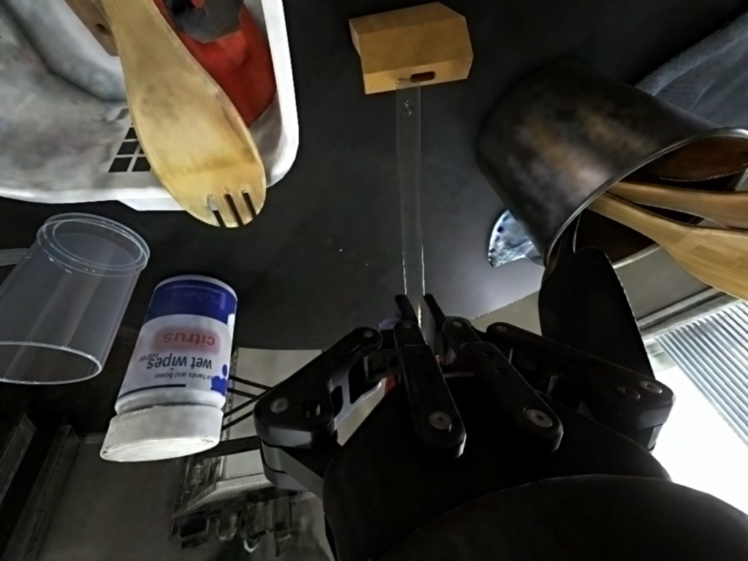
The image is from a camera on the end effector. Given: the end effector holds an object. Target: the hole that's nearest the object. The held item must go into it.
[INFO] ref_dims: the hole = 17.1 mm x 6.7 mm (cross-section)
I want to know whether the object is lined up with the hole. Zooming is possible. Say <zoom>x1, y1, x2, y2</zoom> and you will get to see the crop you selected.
<zoom>360, 20, 480, 140</zoom>
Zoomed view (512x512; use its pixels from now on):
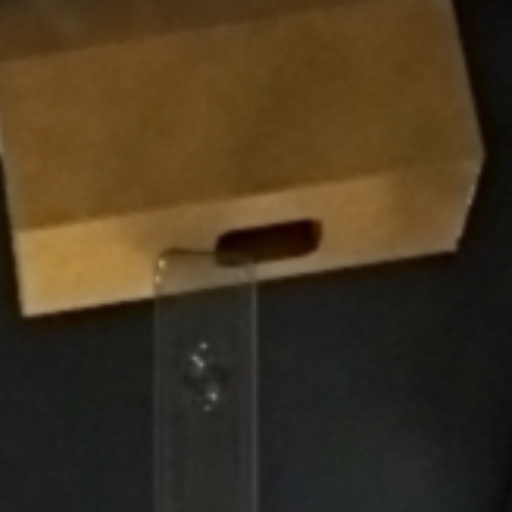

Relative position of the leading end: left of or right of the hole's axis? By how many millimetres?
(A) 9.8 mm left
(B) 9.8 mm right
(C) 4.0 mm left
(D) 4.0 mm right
A

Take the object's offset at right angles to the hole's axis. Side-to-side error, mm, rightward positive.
-9.8 mm

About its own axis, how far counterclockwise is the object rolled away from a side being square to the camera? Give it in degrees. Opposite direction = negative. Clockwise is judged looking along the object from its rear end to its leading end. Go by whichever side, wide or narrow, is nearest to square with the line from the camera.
-12

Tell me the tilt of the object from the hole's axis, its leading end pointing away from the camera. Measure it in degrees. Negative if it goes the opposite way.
-2

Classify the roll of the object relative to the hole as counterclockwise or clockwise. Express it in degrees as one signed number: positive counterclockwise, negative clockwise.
-7

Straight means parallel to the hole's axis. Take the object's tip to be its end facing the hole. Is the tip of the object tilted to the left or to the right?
The tip is tilted to the right.

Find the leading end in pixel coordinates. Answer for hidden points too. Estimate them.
[205, 260]

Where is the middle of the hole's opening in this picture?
[268, 243]

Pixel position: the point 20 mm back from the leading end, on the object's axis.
[207, 377]

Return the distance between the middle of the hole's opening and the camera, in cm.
23.3 cm

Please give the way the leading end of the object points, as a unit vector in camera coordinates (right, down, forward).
[-0.01, -0.99, 0.10]

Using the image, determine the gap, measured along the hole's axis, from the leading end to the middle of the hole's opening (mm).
1.5
